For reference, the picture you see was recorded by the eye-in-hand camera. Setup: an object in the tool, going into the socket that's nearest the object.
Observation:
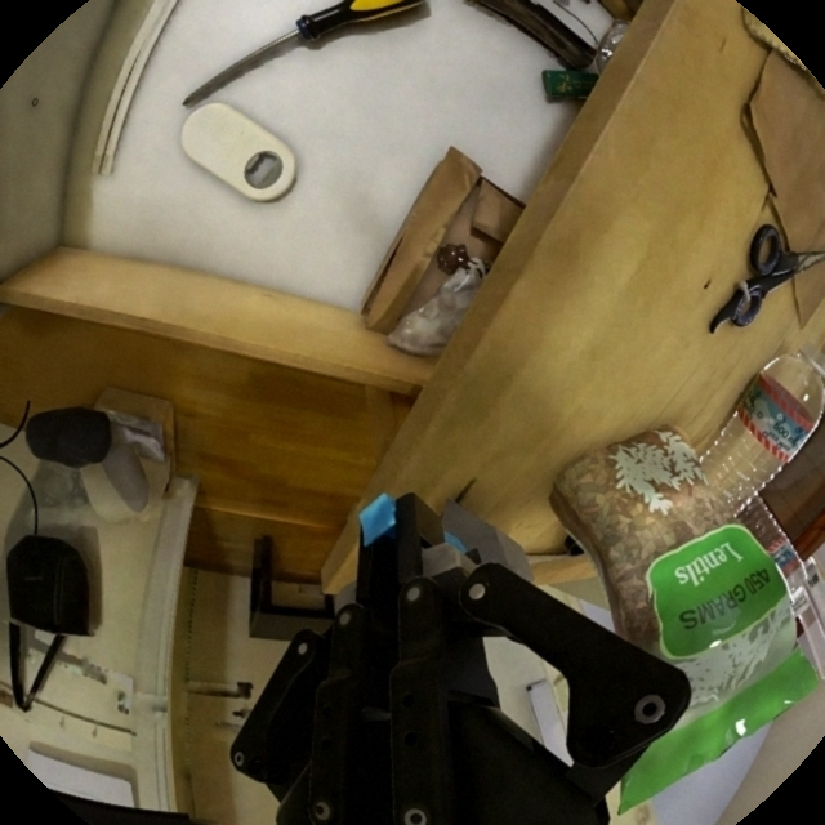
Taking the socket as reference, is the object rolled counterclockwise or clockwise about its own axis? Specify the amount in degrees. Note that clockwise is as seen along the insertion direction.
14° counterclockwise
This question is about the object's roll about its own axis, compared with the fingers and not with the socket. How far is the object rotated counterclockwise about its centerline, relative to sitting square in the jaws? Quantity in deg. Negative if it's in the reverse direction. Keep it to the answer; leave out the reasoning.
15
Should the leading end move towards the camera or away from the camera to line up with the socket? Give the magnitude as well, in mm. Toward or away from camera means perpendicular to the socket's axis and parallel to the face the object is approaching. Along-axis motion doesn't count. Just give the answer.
2.7 mm towards
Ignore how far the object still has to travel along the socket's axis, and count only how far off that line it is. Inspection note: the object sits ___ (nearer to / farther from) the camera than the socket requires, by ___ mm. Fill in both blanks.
Farther from, 2.7 mm
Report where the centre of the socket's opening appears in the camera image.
(467, 561)
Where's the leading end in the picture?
(452, 553)
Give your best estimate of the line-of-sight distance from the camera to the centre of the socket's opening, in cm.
17.8 cm
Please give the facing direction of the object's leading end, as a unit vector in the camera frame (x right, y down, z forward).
[0.56, 0.54, 0.62]
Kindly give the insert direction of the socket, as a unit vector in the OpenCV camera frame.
[0.57, 0.54, 0.62]
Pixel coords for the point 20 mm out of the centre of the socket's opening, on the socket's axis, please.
(446, 550)
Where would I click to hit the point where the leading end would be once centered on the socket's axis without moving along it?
(456, 555)
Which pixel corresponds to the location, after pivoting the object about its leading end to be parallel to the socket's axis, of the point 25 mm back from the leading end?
(422, 538)
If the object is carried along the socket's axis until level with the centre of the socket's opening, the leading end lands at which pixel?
(462, 559)
